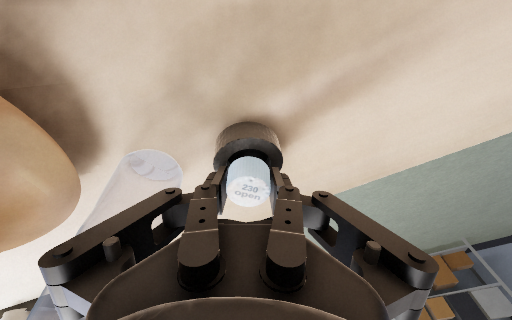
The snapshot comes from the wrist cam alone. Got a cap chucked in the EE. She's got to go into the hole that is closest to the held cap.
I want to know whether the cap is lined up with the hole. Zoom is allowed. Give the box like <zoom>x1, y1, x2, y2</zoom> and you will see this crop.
<zoom>200, 120, 300, 220</zoom>
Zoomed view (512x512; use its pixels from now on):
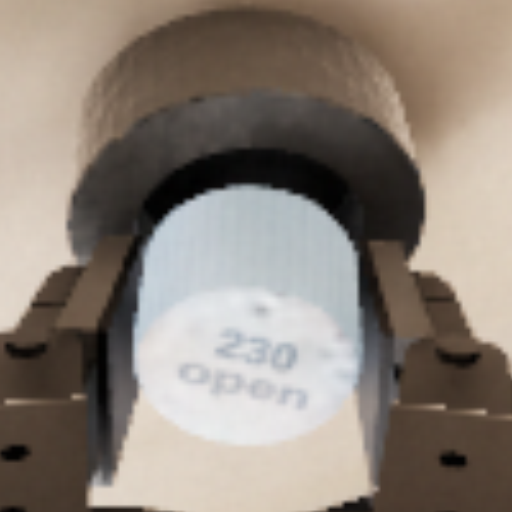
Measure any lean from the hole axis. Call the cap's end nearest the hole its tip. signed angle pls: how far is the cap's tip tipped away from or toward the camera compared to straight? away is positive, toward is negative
+8°
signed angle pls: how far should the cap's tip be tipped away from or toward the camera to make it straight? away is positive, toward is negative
-8°
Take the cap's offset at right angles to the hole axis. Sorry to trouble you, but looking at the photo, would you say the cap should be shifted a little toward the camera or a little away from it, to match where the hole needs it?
toward
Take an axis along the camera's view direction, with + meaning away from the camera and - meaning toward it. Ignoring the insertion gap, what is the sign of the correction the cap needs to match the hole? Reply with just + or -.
-
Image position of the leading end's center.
(251, 270)
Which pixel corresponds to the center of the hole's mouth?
(249, 235)
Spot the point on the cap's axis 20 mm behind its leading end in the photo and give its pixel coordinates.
(247, 359)
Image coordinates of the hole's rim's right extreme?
(362, 224)
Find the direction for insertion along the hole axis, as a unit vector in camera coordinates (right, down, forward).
[-0.09, -0.69, 0.72]
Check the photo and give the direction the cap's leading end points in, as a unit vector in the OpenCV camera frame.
[0.00, -0.59, 0.81]
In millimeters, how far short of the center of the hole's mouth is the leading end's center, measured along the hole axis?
4 mm
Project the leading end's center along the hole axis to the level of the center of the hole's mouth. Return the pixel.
(249, 253)
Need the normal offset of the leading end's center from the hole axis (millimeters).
4 mm
